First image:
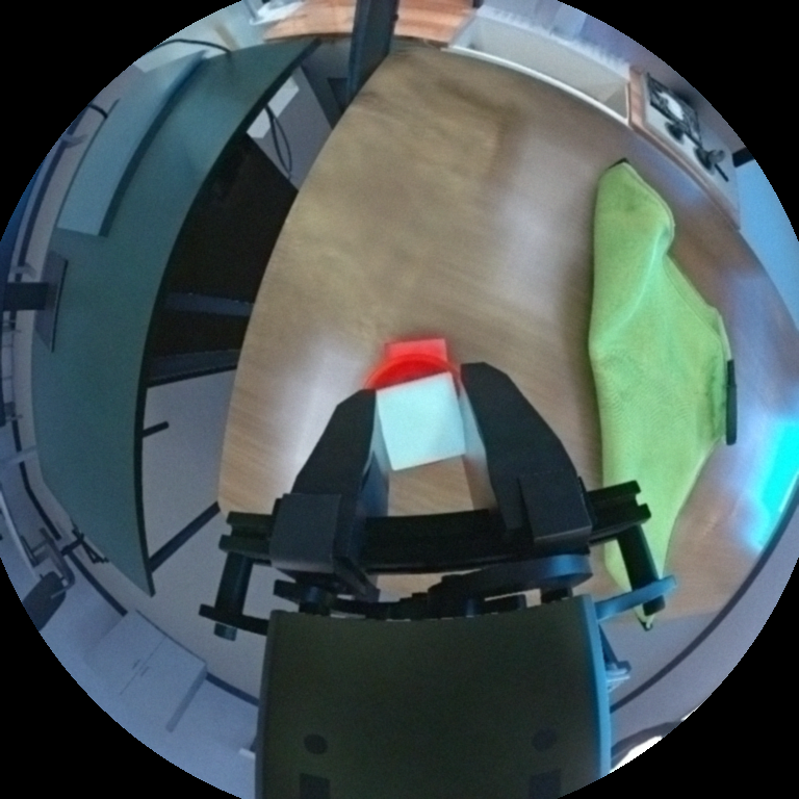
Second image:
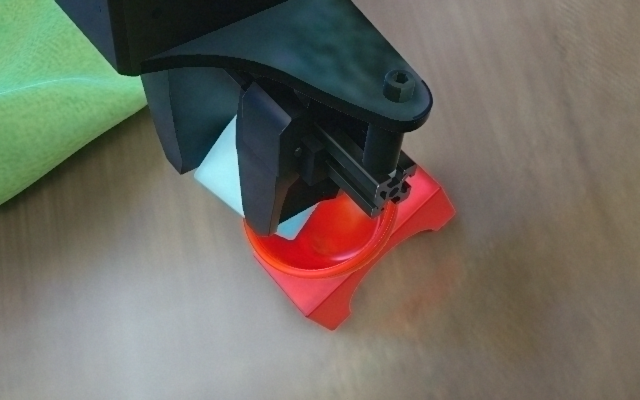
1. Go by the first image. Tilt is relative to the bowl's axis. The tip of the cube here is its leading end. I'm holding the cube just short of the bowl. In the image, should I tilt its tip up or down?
Up

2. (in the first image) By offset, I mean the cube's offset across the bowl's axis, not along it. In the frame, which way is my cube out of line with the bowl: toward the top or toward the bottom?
top

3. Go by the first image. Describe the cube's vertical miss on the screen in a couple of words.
Too far up

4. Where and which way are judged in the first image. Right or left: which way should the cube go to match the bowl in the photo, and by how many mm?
Left, 2.3 mm
